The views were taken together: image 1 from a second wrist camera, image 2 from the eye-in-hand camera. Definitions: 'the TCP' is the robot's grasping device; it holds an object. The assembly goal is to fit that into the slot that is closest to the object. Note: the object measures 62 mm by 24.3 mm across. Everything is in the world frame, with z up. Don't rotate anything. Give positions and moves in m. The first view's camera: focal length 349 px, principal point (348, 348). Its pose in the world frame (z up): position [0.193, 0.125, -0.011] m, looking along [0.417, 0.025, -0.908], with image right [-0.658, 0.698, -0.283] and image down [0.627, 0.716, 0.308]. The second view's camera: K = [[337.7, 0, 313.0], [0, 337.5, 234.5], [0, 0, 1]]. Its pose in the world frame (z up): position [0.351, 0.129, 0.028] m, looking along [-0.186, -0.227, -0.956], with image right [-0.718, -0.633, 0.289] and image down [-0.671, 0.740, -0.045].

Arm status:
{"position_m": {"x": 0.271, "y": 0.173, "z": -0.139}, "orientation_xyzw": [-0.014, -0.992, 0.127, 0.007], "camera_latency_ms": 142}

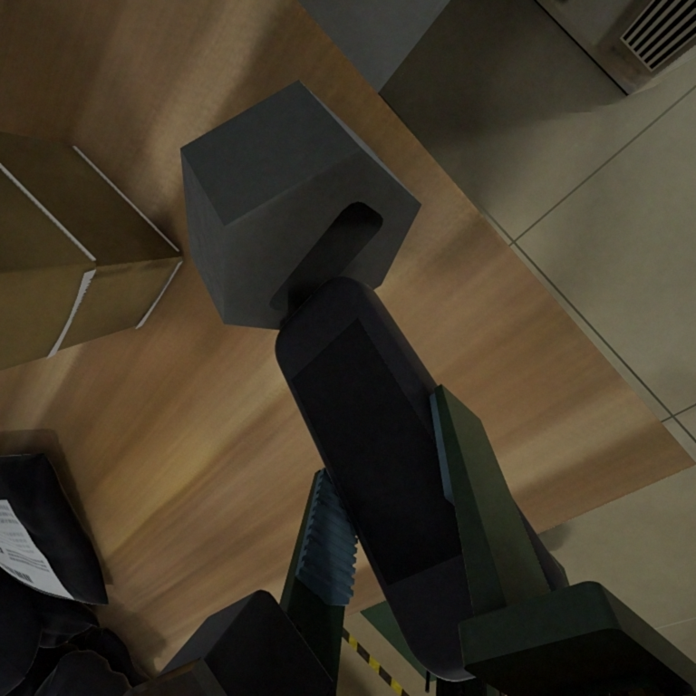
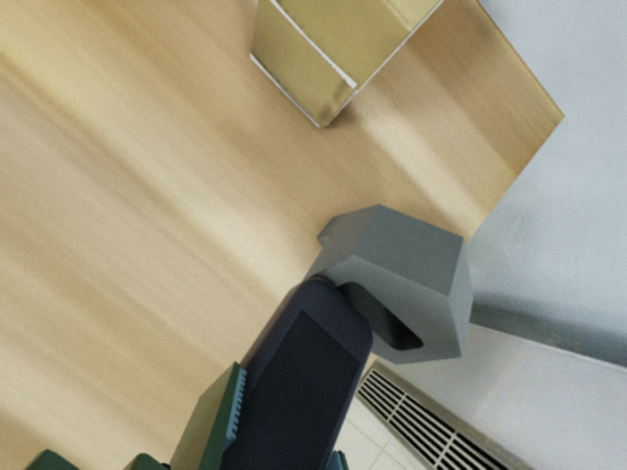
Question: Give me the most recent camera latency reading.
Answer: 142 ms
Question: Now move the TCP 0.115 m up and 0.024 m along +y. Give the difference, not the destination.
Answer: {"x": 0.000, "y": 0.024, "z": 0.115}
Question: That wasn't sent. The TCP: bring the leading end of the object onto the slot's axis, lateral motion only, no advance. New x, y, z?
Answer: {"x": 0.247, "y": 0.168, "z": -0.129}
